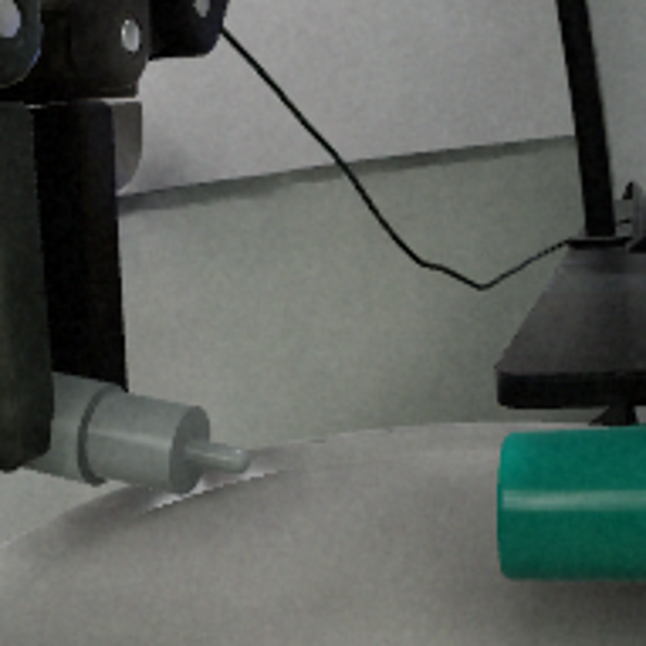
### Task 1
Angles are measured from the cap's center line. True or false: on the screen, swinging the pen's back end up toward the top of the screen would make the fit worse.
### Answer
True
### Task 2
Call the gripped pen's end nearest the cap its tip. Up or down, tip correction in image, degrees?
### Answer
Up 11°
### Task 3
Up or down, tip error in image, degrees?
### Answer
Down 11°
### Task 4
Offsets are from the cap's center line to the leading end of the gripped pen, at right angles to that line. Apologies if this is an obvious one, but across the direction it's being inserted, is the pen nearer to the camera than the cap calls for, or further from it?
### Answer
further
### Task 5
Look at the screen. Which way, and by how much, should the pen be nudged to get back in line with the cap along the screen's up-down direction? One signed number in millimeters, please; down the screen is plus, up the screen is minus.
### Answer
+4.0 mm
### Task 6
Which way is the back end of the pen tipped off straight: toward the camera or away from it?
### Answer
The back end is tipped toward the camera.
